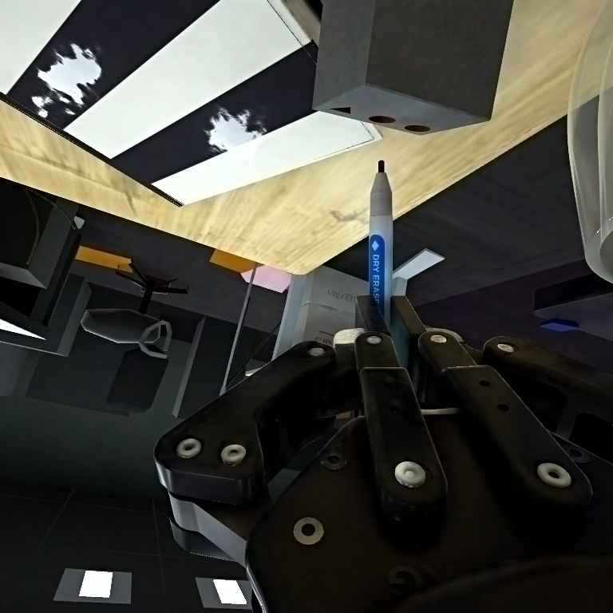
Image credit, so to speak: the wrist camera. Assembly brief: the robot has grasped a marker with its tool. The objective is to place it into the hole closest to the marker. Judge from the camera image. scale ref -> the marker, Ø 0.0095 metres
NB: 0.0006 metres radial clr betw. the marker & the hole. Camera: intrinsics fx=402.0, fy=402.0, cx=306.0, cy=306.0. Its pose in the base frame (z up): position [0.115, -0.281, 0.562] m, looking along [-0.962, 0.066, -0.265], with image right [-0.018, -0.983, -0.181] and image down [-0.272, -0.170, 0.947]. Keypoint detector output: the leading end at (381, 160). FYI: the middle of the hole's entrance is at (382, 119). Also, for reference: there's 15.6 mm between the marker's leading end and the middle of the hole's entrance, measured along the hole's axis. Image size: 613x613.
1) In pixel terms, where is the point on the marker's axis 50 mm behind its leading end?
(380, 285)

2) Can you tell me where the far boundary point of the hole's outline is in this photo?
(381, 123)

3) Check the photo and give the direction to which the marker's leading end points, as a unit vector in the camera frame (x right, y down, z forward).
[-0.02, -0.99, -0.12]

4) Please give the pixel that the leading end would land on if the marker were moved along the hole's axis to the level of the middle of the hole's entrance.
(387, 118)

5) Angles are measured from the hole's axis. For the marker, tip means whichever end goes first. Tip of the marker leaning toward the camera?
No

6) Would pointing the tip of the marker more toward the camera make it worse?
No

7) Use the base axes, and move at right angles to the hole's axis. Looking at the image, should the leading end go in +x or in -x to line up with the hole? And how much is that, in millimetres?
-x, 2.3 mm

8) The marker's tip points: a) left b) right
a

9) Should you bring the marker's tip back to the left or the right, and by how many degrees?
The right, 8°

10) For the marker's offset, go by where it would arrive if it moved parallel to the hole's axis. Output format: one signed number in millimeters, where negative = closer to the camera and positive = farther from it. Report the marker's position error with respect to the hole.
-2.4

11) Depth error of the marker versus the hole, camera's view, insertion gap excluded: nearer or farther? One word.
nearer

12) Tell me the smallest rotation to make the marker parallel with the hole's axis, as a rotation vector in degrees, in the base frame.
[-7, -4, -4]

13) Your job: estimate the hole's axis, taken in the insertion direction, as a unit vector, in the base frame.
[0.46, 0.04, -0.88]

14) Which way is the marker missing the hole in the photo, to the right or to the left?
It's missing it to the right.

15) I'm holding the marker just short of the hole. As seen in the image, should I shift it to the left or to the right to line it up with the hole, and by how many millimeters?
To the left, 1.9 mm
